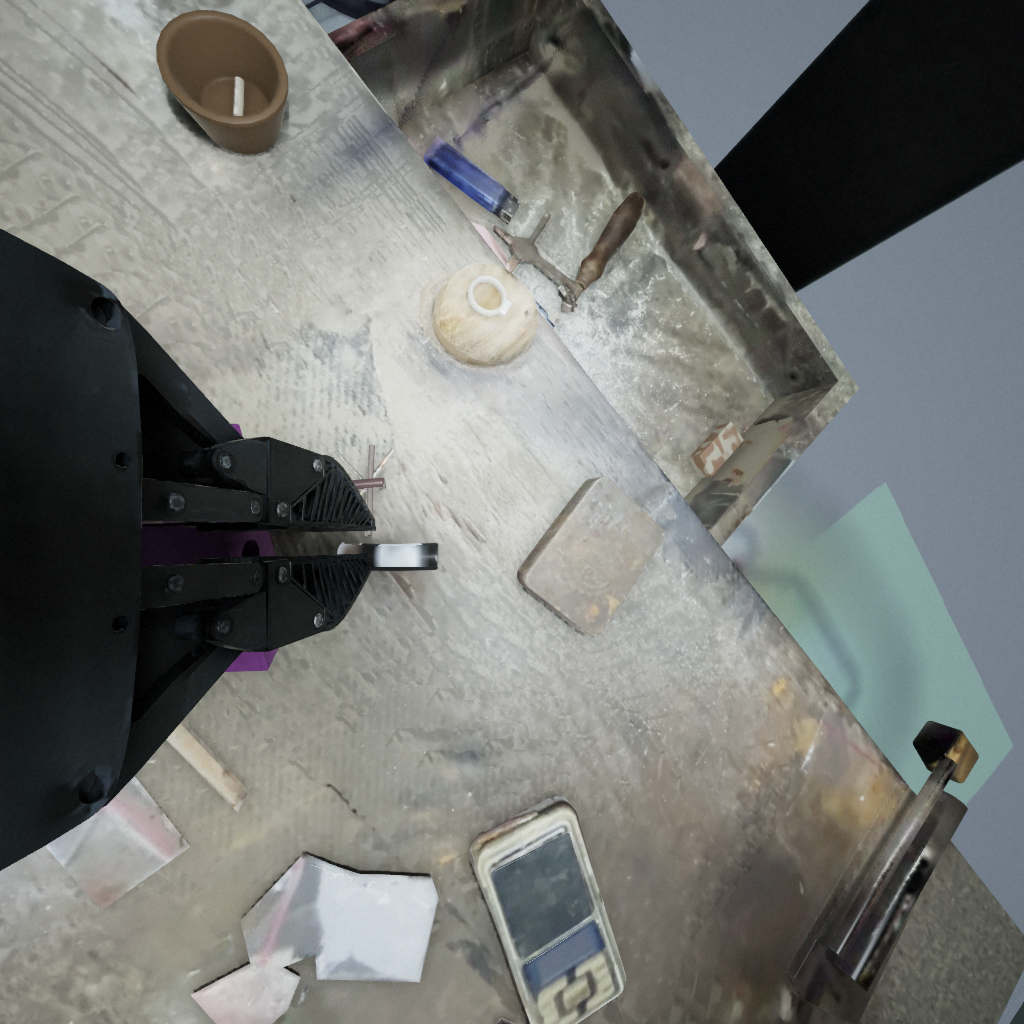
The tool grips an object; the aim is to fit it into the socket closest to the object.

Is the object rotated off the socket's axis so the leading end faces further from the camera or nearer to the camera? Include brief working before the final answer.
If it were straight, the object would be seen about 75° from end-on
It's seen about 71° from end-on
Its rear end leans 75 - 71 = 4° nearer to the camera, so its leading end points further from the camera
=> further
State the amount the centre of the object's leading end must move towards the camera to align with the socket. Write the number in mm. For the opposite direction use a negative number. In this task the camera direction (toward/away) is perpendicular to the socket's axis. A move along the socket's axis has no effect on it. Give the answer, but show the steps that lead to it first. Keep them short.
Leading end at [340, 556], socket at [251, 556]
Gap along the axis ≈ 32.3 mm
Pushed straight in, it lands at [257, 556]
Its miss has a component of 7.0 px further from the camera
Scale that way ≈ 1.17 px/mm
Offset = 7.0 / 1.17 = 6.0 mm
=> 6.0
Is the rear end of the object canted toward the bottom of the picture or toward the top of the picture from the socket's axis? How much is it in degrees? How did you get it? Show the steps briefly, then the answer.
Leading end at [340, 556]
30 mm back along its center line: [413, 556]
If it were straight, that would be at [414, 555]
The difference has a component of 0.9 px toward the bottom of the picture
At about 2.42 px/mm, that's 0.9 / 2.42 = 0.4 mm
Its rear end leans asin(0.4 / 30) = 1° that way, so its leading end points toward the top of the picture
=> down, 1 degree
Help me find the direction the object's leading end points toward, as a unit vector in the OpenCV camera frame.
[-1.00, -0.01, -0.03]
